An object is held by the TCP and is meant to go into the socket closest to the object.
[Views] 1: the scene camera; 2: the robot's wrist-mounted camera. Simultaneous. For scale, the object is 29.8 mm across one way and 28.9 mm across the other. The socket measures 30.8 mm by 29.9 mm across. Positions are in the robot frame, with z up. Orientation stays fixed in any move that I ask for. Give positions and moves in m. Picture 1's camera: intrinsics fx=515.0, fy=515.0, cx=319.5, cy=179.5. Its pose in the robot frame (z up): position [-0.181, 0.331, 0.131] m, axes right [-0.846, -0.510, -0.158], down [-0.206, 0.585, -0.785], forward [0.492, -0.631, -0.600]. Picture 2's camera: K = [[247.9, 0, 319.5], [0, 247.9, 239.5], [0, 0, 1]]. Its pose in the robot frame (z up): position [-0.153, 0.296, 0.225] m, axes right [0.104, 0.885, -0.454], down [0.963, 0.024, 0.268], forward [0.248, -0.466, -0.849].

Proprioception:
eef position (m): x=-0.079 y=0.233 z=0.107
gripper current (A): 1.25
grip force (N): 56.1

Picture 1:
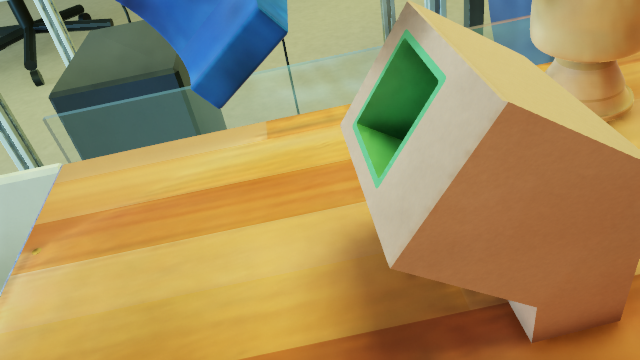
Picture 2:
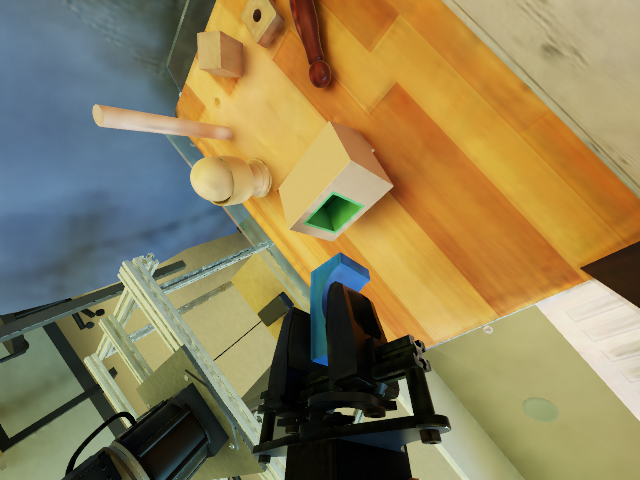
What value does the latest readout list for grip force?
56.1 N

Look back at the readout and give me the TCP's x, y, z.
x=-0.079 y=0.233 z=0.107

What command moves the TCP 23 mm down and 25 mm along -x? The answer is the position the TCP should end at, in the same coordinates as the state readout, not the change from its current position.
x=-0.104 y=0.233 z=0.084
